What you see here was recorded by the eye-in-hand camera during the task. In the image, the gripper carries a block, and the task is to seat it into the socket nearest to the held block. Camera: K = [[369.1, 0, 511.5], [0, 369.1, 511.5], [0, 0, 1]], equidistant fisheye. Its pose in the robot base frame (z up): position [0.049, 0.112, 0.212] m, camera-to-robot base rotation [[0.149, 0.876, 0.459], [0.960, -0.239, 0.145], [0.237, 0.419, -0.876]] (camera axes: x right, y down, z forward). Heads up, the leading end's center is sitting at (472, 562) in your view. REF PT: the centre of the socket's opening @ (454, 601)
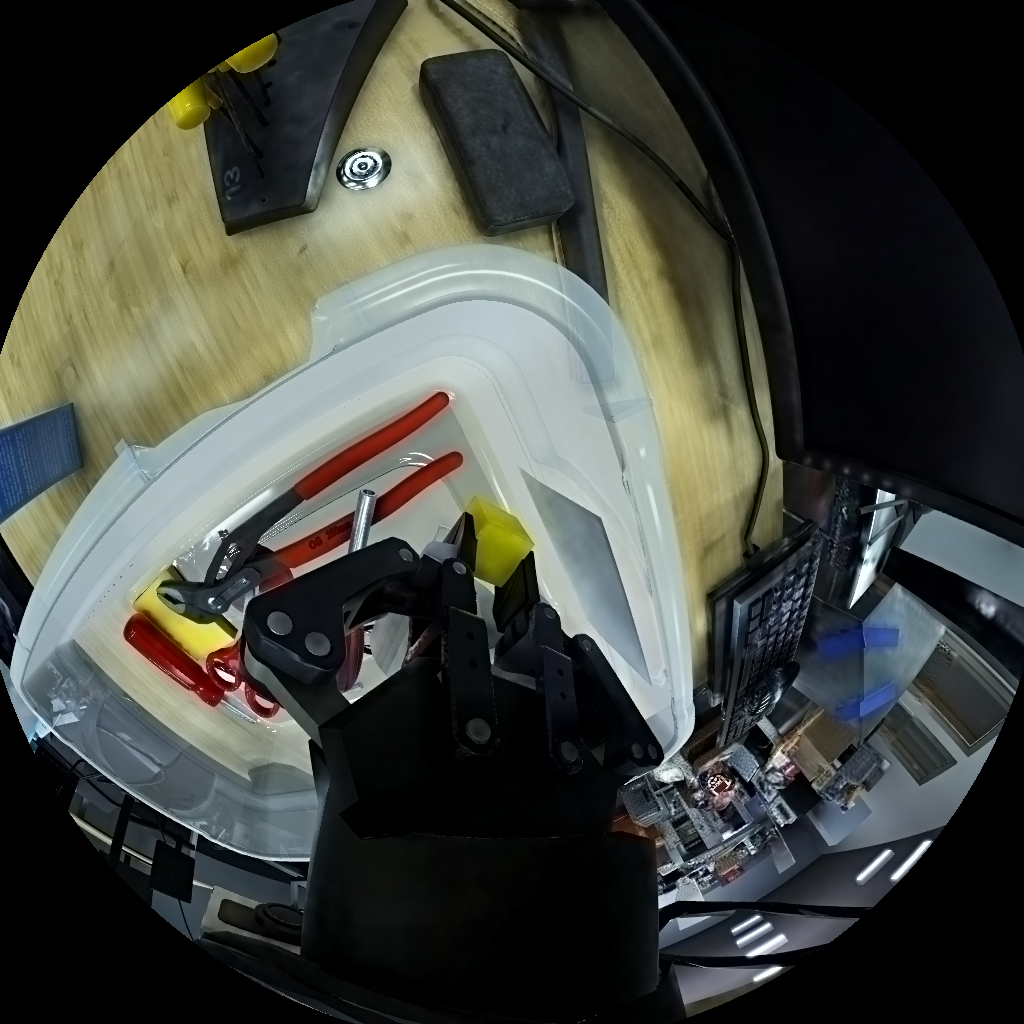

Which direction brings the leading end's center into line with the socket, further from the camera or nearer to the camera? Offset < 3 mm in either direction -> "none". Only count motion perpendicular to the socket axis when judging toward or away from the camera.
Nearer

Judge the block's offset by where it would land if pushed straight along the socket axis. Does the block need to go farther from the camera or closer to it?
Closer to the camera, by 7.5 mm.

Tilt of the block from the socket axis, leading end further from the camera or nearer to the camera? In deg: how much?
3 degrees nearer

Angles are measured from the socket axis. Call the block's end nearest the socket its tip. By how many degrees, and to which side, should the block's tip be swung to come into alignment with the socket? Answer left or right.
6 degrees, right

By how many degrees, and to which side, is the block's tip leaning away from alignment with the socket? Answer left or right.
6 degrees, left

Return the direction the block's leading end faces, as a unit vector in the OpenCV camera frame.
[-0.57, 0.79, 0.22]

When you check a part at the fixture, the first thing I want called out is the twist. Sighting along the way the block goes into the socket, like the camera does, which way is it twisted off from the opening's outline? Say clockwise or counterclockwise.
counterclockwise

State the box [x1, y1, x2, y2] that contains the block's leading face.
[445, 537, 502, 588]

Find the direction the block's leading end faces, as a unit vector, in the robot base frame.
[0.71, -0.70, 0.01]

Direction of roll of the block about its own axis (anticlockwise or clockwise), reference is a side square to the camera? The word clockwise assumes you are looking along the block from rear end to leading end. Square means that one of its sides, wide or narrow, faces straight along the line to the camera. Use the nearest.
Anticlockwise

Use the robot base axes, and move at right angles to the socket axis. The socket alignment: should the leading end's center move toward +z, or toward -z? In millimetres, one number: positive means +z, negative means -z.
+7.4

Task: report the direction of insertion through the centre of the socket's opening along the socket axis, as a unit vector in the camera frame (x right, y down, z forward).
[-0.47, 0.84, 0.27]

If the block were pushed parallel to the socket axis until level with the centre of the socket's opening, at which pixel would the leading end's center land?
(456, 592)

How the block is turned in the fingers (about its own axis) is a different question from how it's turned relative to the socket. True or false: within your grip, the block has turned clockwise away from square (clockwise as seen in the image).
False

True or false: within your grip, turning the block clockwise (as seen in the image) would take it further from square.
False

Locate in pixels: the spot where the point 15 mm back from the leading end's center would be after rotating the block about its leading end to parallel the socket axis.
(487, 535)

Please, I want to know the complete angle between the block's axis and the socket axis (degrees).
7
